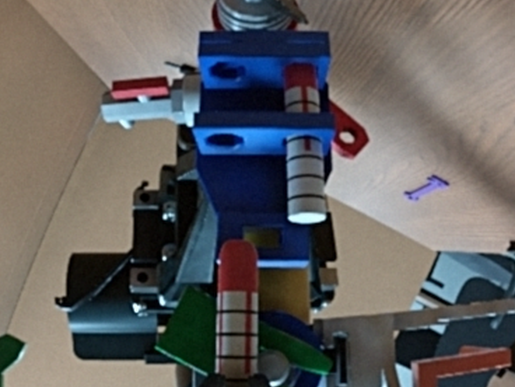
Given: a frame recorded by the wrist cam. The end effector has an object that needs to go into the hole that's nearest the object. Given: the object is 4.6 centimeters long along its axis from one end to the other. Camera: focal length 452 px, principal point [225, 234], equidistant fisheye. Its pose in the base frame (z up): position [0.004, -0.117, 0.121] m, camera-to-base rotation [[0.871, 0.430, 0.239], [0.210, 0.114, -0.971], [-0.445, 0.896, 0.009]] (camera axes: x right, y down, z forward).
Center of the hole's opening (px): [225, 141]
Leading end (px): [238, 242]
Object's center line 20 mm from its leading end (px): [237, 328]
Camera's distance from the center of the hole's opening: 11.7 cm
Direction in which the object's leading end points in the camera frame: [0.02, -0.97, 0.26]
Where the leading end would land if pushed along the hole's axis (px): [239, 134]

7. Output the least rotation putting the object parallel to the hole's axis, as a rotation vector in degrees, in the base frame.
[4, 1, -2]

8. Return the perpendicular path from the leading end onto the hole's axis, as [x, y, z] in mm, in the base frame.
[-1.8, -5.0, 2.3]

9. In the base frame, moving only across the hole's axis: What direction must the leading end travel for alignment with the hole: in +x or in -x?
-x

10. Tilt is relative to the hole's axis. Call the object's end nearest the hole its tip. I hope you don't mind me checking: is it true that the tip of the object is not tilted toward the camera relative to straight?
Yes

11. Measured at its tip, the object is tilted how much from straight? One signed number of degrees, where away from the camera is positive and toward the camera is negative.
+4°

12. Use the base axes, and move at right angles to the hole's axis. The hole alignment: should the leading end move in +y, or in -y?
-y

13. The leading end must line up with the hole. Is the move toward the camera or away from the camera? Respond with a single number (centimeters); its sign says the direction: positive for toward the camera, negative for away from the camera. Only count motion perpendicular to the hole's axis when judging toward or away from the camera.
-0.4

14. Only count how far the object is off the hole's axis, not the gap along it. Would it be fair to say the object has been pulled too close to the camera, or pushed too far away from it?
pulled

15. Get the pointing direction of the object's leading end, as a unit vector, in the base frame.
[-0.34, -0.35, -0.87]
